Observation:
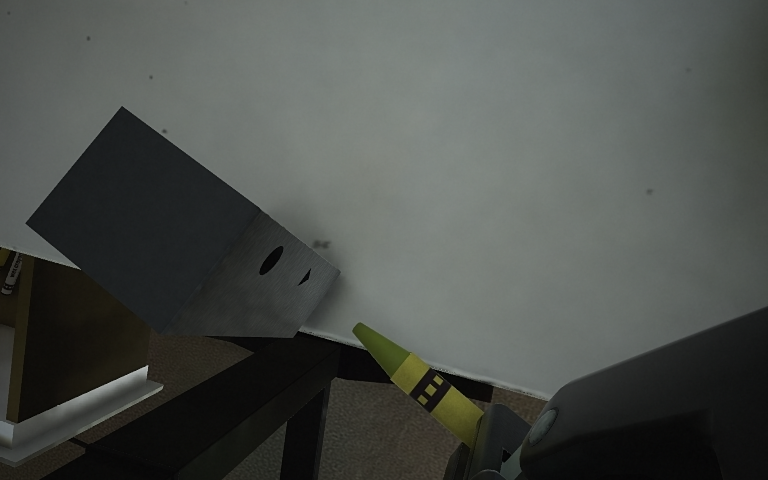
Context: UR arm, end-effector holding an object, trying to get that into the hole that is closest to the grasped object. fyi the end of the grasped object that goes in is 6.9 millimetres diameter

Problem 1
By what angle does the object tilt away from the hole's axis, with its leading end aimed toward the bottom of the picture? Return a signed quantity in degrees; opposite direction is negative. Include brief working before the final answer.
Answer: Leading end at (355, 326)
30 mm back along its center line: (459, 415)
If it were straight, that would be at (463, 408)
The difference has a component of 8.1 px toward the bottom of the picture
At about 4.64 px/mm, that's 8.1 / 4.64 = 1.7 mm
Its tail end leans asin(1.7 / 30) = 3° that way, so its leading end points toward the top of the picture
Answer: -3

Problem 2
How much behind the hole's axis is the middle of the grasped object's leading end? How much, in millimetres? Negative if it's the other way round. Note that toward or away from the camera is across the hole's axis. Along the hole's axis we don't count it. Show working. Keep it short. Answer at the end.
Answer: Leading end at (355, 326), hole at (271, 260)
Gap along the axis ≈ 22.4 mm
Pushed straight in, it lands at (280, 269)
Its miss has a component of 12.2 px away from the viewer
Scale that way ≈ 1.3 px/mm
Offset = 12.2 / 1.3 = 9.4 mm
Answer: 9.4

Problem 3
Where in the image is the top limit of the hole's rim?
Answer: (282, 246)

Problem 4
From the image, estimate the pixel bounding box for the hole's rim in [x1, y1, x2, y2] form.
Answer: [259, 246, 283, 275]

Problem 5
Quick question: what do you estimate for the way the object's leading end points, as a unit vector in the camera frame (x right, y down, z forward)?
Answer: [-0.76, -0.61, 0.20]

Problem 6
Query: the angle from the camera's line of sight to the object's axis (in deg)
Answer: 82°
